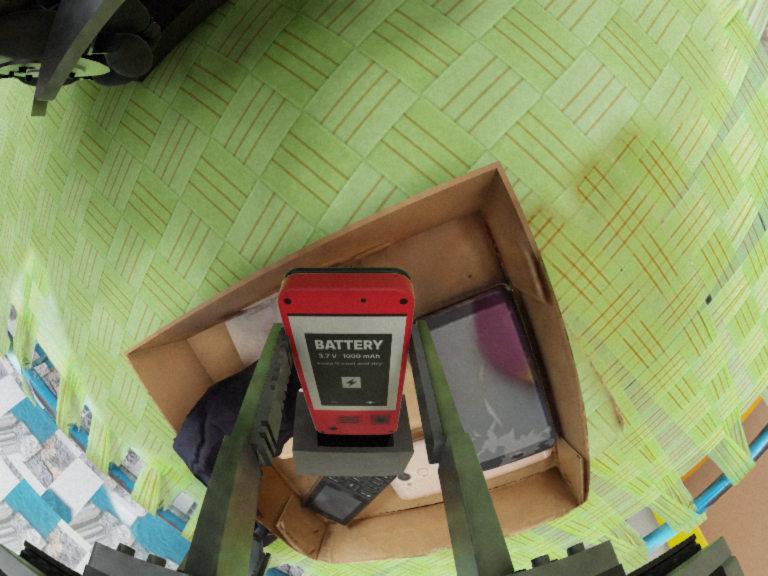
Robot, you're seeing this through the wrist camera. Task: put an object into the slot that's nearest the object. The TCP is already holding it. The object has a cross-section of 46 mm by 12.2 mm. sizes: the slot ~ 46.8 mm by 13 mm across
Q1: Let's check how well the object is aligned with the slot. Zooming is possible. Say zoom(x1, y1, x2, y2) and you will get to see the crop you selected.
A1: zoom(230, 230, 490, 490)
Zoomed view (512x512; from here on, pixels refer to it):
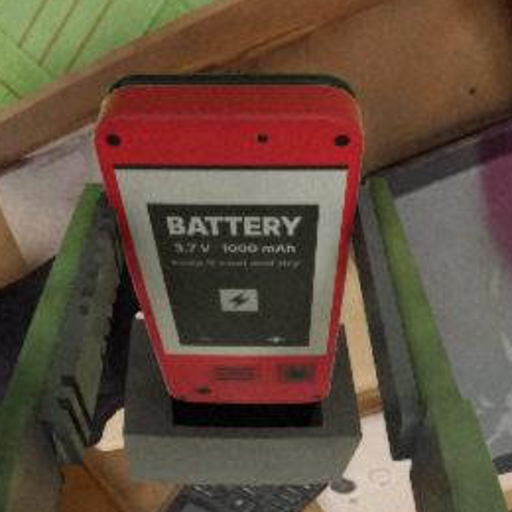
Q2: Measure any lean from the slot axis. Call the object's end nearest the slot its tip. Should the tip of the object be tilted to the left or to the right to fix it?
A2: The tip should be tilted to the left.
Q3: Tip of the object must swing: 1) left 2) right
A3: 1
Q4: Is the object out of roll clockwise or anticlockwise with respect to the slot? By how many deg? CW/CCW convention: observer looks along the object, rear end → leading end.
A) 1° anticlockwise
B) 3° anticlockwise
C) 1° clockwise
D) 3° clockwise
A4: D
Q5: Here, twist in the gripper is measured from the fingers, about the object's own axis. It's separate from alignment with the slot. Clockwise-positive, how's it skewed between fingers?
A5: +2°
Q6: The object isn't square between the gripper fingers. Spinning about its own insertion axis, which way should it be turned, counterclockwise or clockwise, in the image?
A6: counterclockwise
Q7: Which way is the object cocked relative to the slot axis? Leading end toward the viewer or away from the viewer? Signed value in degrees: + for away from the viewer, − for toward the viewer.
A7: 6
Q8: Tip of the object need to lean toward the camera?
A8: Yes
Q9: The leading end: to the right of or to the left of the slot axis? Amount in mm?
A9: Left, 0.3 mm
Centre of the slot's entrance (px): (246, 409)
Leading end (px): (249, 386)
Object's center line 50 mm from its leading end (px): (241, 297)
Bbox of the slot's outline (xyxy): [170, 389, 323, 426]
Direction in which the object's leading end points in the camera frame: [-0.03, 0.75, 0.66]
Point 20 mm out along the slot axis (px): (252, 377)
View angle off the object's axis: 25°
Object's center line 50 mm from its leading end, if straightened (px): (266, 283)
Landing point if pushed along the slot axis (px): (246, 404)
